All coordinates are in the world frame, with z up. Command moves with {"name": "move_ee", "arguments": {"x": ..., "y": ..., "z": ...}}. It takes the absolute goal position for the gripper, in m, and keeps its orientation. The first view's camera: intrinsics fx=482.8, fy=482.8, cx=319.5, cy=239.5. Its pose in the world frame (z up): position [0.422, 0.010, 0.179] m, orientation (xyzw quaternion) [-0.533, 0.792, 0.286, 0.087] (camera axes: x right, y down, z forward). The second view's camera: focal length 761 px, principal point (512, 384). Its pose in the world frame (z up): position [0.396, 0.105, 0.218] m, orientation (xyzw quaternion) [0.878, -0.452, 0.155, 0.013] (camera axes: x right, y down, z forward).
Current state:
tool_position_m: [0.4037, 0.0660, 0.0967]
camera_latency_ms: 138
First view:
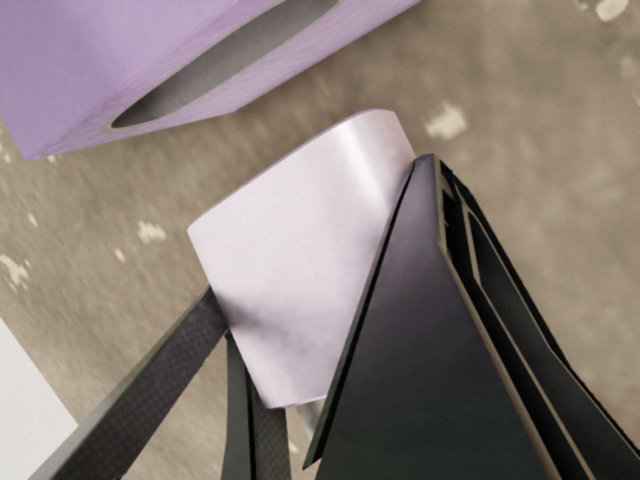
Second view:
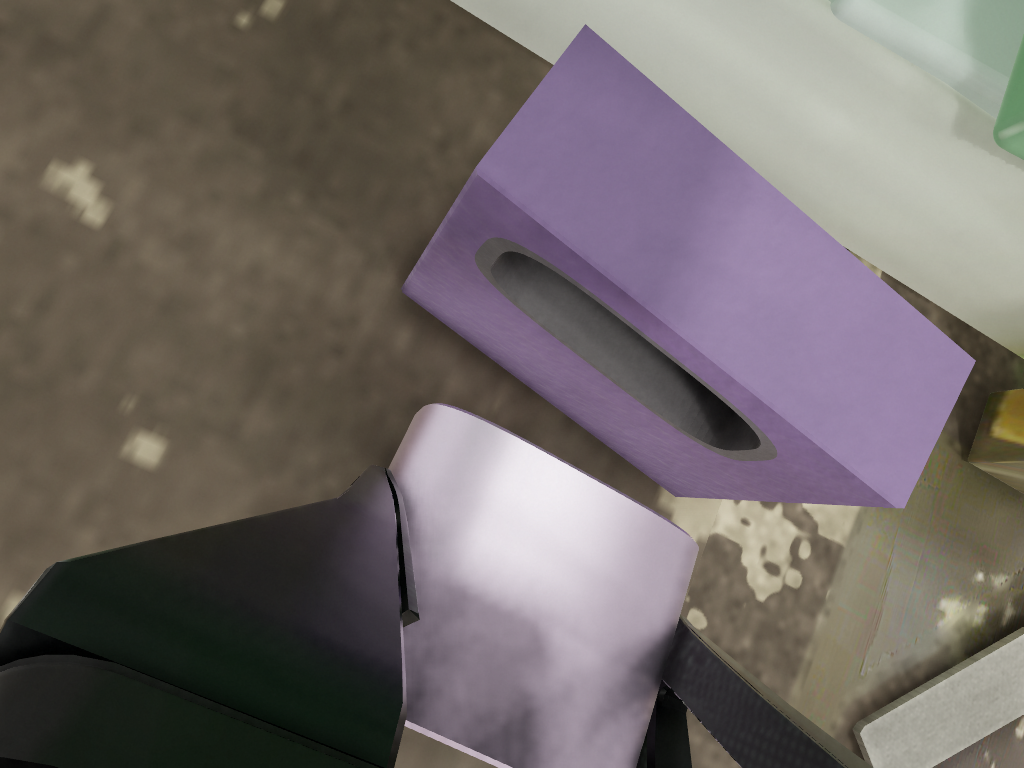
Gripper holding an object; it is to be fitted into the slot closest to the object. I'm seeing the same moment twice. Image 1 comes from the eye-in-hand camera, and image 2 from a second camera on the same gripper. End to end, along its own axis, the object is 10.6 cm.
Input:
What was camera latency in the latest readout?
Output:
138 ms
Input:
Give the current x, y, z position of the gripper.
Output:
[0.4037, 0.0660, 0.0967]
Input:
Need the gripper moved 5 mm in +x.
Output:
{"name": "move_ee", "arguments": {"x": 0.4087, "y": 0.0660, "z": 0.0967}}
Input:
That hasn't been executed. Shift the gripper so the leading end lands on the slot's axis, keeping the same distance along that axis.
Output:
{"name": "move_ee", "arguments": {"x": 0.4037, "y": 0.0683, "z": 0.0980}}
